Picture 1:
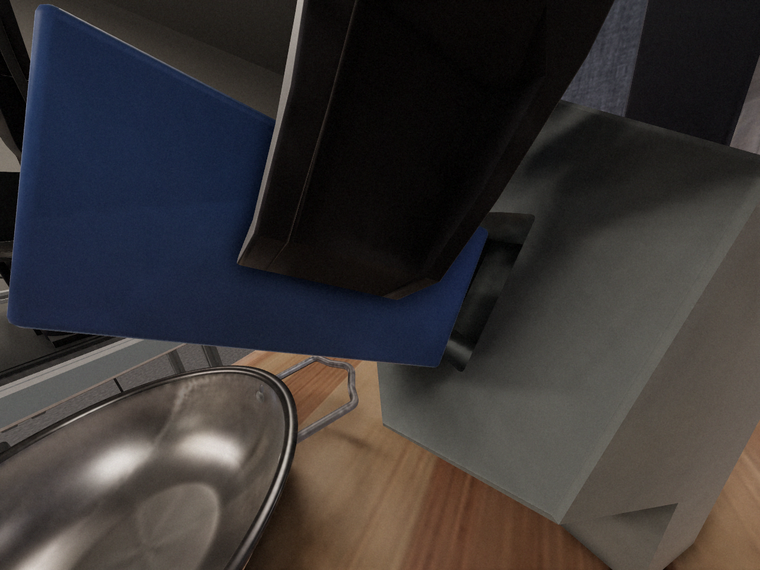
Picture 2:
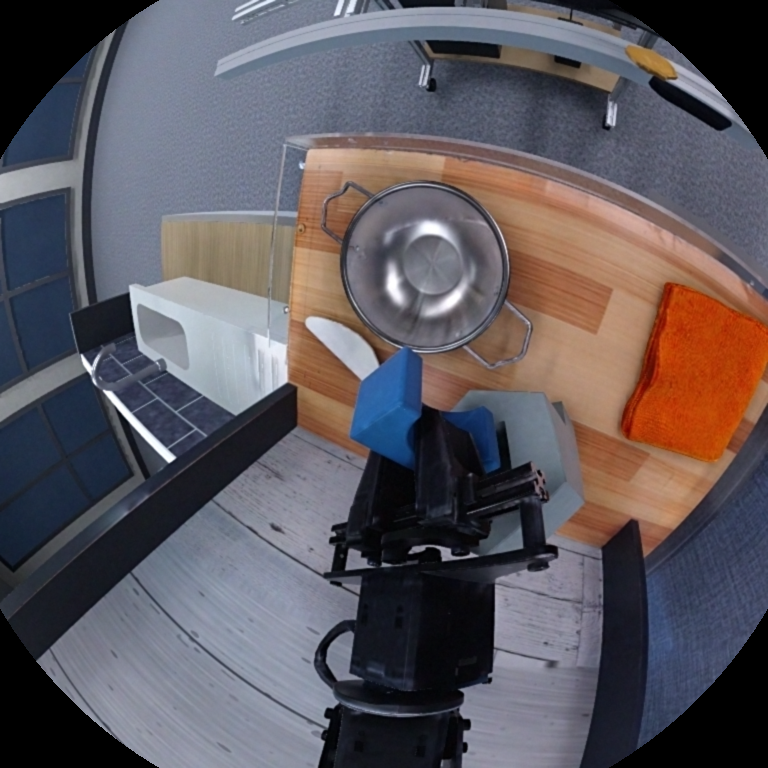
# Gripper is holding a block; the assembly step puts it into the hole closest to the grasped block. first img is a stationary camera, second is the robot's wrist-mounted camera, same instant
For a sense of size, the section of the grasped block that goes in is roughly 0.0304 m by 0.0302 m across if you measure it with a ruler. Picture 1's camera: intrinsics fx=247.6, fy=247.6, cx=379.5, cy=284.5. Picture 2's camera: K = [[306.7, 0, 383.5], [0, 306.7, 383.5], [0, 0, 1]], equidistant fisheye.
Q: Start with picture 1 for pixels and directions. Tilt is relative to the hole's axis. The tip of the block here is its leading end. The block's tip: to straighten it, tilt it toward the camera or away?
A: Toward, by 4°.
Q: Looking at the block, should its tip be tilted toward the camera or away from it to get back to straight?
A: toward
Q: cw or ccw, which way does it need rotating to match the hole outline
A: cw
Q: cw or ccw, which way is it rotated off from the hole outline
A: ccw
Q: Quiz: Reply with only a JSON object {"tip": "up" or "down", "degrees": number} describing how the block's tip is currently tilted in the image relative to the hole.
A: {"tip": "up", "degrees": 2}
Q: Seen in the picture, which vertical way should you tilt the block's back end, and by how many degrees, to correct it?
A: Up, 2°
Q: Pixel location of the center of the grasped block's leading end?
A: (424,283)
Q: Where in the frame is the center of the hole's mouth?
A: (448,276)
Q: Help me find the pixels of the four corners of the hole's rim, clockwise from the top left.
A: (438,211), (540,213), (461,374), (396,311)
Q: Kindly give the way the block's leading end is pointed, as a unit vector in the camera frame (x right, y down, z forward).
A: [0.86, 0.23, 0.46]
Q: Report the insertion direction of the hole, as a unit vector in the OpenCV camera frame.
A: [0.87, 0.28, 0.40]
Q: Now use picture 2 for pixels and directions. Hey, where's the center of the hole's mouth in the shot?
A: (477,462)
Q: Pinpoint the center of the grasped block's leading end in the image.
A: (471,451)
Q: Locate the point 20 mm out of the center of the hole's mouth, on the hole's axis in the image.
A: (455,447)
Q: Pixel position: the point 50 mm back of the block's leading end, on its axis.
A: (396,401)
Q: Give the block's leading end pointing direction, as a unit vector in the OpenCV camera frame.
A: [0.75, 0.51, 0.43]
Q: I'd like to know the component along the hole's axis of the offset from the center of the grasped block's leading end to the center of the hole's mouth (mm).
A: 5.4 mm
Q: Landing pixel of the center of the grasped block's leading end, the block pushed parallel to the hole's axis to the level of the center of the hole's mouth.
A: (477,455)
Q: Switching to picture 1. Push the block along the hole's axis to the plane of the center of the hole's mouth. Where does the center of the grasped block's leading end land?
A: (441,289)
